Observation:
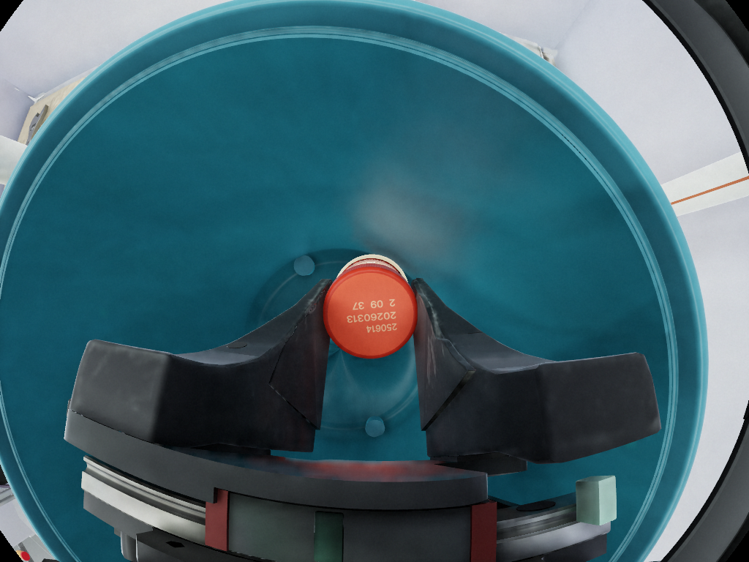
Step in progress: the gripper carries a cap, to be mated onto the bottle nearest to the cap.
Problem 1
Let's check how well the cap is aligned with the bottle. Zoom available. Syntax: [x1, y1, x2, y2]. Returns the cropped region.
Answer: [300, 220, 440, 360]
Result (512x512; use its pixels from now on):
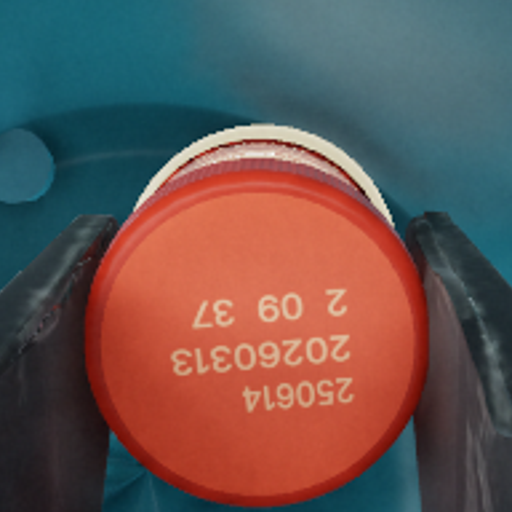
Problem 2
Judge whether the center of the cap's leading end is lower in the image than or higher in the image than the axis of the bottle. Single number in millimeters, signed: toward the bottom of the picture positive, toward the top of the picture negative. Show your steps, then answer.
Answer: Leading end at (257, 322), bottle at (258, 271)
Gap along the axis ≈ 26.0 mm
Pushed straight on, it lands at (258, 313)
Its miss has a component of 42.3 px toward the bottom of the picture
Scale that way ≈ 7.0 px/mm
Offset = 42.3 / 7.0 = 6.0 mm
Final answer: +6.0
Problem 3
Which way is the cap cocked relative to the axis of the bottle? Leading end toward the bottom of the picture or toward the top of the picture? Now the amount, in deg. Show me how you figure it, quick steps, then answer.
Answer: Leading end at (257, 322)
10 mm back along its center line: (257, 345)
If it were straight, that would be at (256, 327)
The difference has a component of 18.4 px toward the bottom of the picture
At about 8.96 px/mm, that's 18.4 / 8.96 = 2.1 mm
Its back end leans asin(2.1 / 10) = 12° that way, so its leading end points toward the top of the picture
Final answer: 12 deg up
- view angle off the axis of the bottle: 0 deg
